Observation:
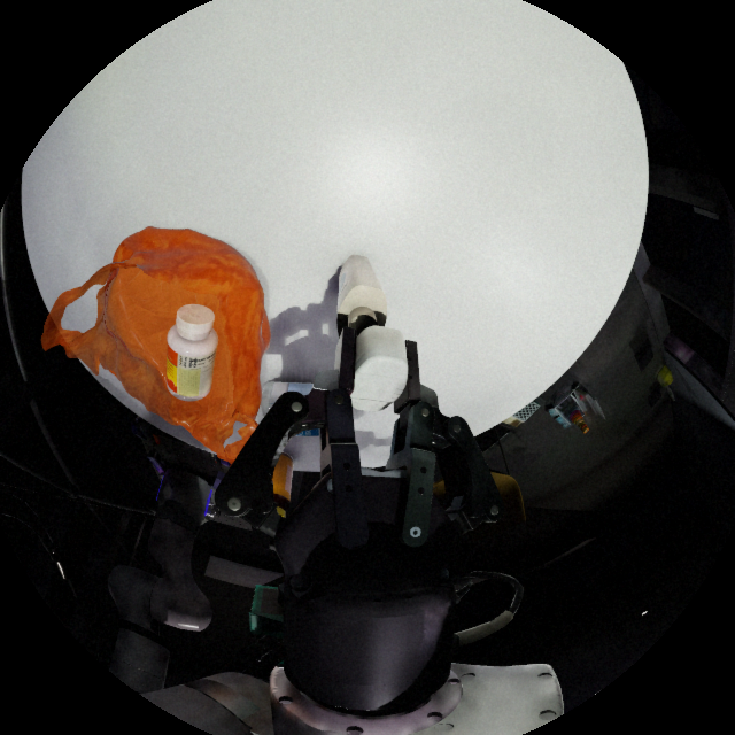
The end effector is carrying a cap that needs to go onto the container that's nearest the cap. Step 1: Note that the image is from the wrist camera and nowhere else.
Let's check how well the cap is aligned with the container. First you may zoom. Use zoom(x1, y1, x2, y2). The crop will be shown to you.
zoom(300, 280, 440, 420)
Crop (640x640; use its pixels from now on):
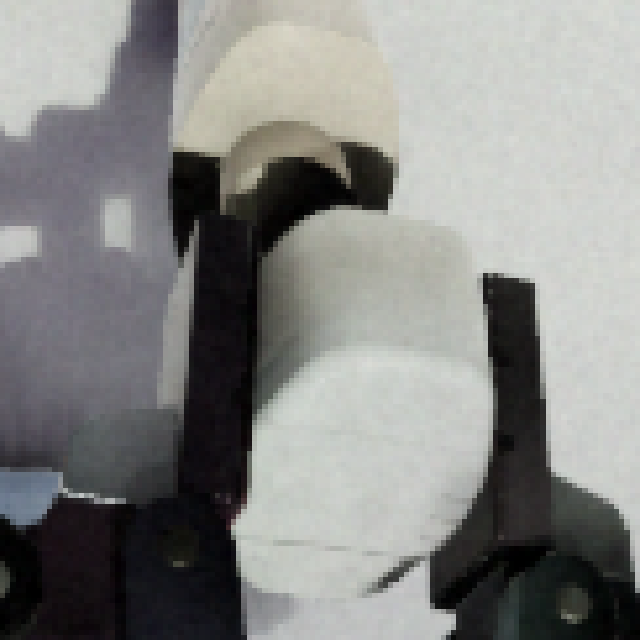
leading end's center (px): (343, 349)
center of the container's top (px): (290, 218)
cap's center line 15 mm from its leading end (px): (349, 442)
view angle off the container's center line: 27.5°
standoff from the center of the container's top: 18 mm
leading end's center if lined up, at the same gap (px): (300, 285)
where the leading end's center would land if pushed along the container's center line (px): (330, 279)
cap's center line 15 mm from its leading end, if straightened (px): (357, 420)
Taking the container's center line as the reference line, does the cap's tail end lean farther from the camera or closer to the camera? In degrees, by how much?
12.4° farther
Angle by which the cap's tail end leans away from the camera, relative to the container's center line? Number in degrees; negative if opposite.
12.4
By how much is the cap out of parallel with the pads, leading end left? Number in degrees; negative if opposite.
-0.2
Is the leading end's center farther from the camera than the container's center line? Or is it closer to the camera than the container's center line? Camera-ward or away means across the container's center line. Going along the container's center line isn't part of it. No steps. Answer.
farther
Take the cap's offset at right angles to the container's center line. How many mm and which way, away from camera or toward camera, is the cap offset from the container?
10 mm away from the camera.
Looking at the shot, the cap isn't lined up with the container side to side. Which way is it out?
Right
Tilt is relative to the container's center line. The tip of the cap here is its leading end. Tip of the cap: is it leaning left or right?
Right.
